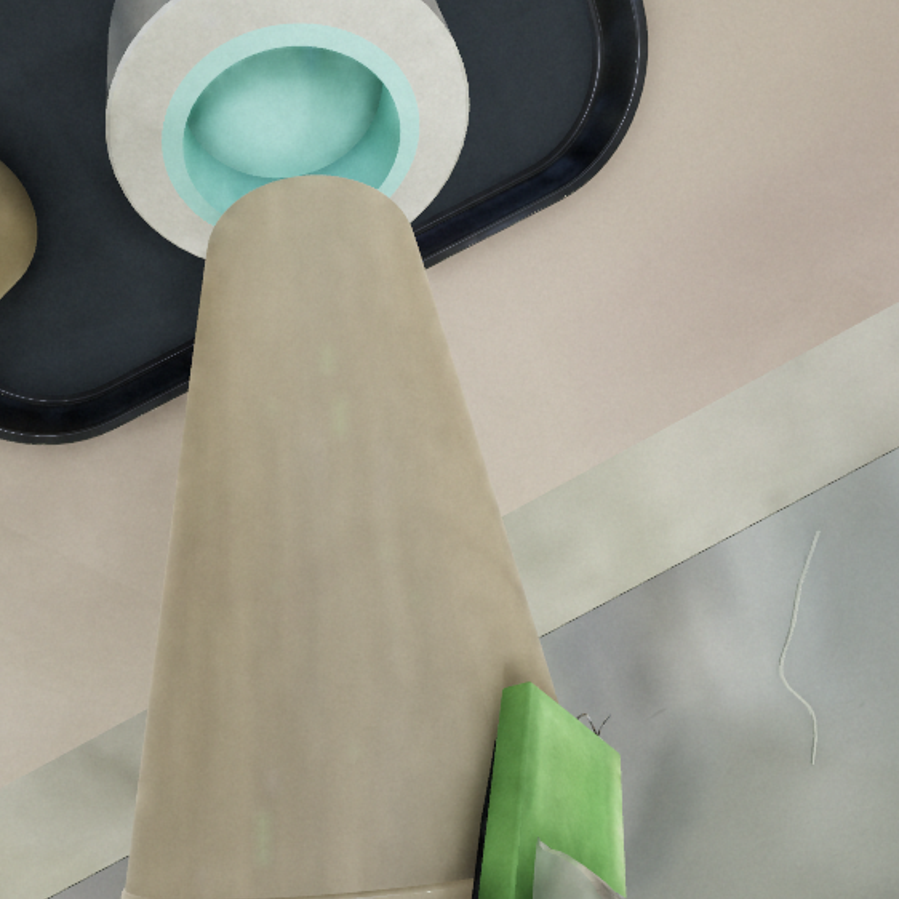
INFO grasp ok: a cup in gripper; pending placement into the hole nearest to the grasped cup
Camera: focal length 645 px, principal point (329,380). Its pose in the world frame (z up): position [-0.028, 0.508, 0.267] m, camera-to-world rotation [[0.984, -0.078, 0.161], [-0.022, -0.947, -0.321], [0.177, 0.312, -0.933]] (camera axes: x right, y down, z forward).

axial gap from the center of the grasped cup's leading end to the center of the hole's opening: 33 mm
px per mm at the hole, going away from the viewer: 2.5
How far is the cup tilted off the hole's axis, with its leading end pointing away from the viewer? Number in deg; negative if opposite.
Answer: 1
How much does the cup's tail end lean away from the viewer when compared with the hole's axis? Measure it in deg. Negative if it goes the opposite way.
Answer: -1
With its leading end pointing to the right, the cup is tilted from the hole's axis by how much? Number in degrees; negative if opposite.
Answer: 5
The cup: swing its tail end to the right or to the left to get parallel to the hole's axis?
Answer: right
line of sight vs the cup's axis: 46°
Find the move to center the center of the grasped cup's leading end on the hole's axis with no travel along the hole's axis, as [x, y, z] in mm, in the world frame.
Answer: [-2.2, 10.5, 8.5]
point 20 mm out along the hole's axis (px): (302,193)
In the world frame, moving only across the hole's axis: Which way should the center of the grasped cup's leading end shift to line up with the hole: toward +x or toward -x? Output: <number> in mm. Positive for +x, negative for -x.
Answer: -2
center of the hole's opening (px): (293,151)
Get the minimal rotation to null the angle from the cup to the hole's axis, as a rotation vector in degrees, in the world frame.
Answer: [0, 4, 3]
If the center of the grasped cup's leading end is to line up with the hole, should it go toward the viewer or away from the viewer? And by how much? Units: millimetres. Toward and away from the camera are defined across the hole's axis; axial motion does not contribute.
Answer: 14 mm toward
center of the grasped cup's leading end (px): (311,252)
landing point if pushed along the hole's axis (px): (298,183)
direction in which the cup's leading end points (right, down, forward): [-0.07, -0.84, 0.54]
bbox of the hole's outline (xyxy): [182, 46, 400, 230]
